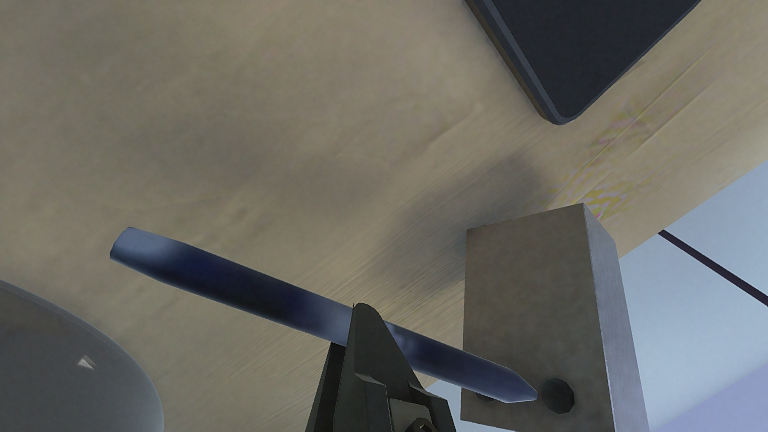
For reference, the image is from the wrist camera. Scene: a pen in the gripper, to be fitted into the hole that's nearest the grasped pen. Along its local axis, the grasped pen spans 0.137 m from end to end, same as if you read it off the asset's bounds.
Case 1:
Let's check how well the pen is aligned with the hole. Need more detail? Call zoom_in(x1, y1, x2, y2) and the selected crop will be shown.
zoom_in(430, 272, 590, 432)
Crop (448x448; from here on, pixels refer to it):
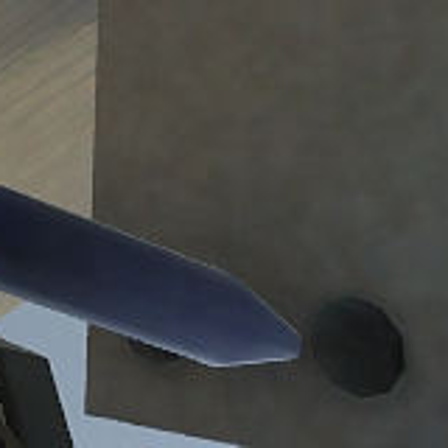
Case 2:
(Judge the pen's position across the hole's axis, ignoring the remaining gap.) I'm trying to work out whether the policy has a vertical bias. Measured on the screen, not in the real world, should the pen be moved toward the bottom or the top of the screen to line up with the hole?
Top
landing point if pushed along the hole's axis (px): [343, 355]
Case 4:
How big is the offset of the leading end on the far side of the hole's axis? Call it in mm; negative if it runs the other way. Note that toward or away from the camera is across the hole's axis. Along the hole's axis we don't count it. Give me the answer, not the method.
2
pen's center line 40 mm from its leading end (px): [40, 251]
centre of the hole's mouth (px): [356, 345]
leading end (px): [291, 344]
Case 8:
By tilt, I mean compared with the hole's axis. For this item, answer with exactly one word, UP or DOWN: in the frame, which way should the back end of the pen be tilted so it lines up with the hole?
DOWN
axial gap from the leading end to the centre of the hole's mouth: 17 mm
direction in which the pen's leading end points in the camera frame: [0.86, 0.42, 0.28]
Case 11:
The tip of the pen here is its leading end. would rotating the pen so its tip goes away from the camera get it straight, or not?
yes
